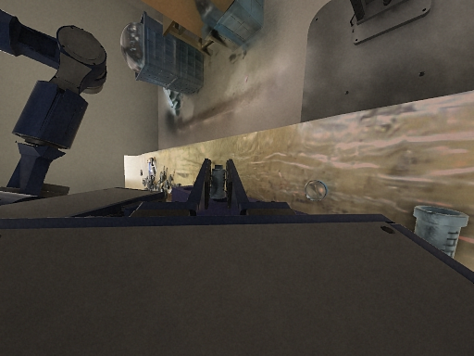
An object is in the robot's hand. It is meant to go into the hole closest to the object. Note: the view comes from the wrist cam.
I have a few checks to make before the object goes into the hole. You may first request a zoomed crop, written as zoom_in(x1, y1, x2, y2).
zoom_in(170, 140, 270, 240)
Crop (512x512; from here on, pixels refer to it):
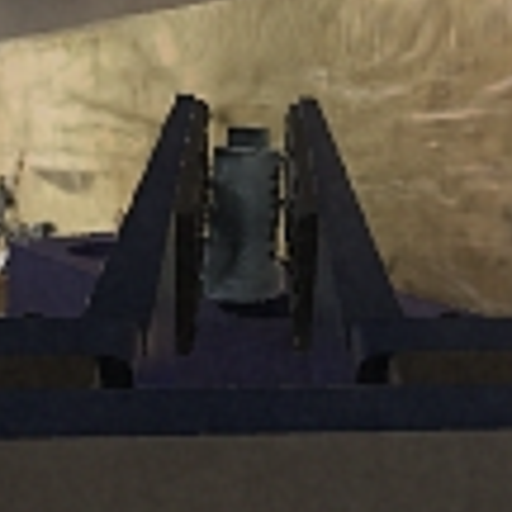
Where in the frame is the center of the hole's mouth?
[263, 305]
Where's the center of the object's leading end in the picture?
[240, 288]
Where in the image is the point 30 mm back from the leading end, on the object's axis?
[248, 144]
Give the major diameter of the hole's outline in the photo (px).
92 px
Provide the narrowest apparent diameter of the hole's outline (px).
27 px
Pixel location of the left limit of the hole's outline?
[217, 303]
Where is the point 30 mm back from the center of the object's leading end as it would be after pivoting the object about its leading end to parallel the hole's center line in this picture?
[247, 144]
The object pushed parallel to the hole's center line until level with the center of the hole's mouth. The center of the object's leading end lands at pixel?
[239, 301]
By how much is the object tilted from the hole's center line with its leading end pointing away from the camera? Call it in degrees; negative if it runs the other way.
1.9
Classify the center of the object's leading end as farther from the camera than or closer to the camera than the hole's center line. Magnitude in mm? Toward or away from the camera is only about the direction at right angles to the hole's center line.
Unclear from this view: probably between 1.0 mm closer and 13.0 mm farther. A closer look or another angle would help.
